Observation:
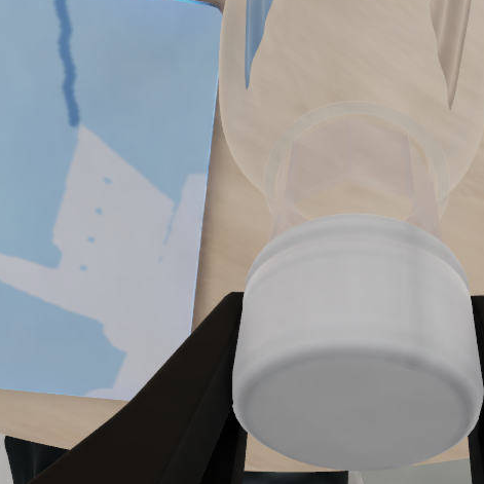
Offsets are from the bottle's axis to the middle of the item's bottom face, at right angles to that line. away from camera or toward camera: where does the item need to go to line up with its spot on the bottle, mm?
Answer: toward camera, 2 mm
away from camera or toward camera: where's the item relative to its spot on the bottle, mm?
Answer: away from camera, 2 mm
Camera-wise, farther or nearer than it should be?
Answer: Farther
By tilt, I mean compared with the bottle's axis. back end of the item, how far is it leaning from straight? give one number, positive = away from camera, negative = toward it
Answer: +11°
